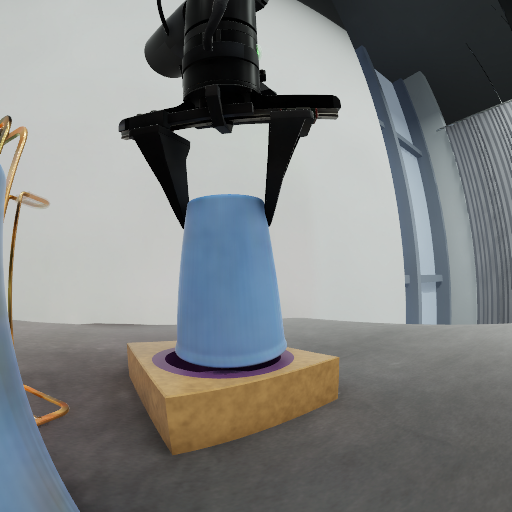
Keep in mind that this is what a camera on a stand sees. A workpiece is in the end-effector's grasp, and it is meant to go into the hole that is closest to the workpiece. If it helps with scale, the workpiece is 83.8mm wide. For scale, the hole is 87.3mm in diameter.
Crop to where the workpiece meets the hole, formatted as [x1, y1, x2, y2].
[110, 170, 350, 410]
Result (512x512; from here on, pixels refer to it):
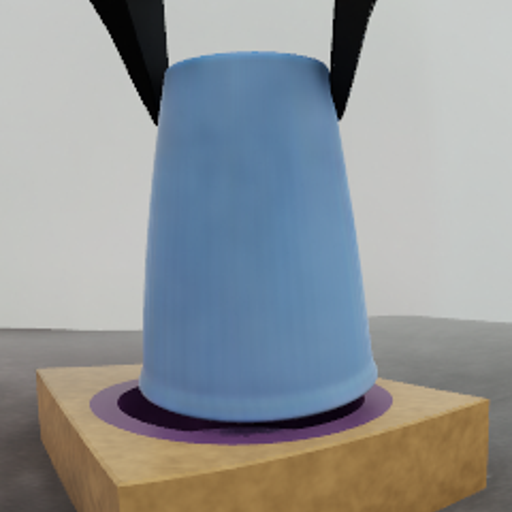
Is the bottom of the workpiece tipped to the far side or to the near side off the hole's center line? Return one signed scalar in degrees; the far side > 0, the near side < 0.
8
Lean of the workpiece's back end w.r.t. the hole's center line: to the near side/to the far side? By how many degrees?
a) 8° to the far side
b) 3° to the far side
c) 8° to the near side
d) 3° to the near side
c
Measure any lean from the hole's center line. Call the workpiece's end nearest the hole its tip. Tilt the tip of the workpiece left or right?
Left
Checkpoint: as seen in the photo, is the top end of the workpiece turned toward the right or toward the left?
left
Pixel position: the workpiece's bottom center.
(258, 376)
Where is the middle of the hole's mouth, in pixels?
(240, 397)
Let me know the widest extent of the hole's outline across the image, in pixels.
247
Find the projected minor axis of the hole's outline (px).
60
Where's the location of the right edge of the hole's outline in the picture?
(362, 393)
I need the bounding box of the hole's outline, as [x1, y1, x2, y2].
[117, 373, 364, 434]
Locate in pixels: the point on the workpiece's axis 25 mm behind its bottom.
(254, 308)
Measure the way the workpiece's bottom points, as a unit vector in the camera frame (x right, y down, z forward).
[0.03, 1.00, 0.00]
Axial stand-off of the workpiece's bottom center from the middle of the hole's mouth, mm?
7.9 mm
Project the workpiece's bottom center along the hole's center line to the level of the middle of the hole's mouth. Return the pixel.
(258, 397)
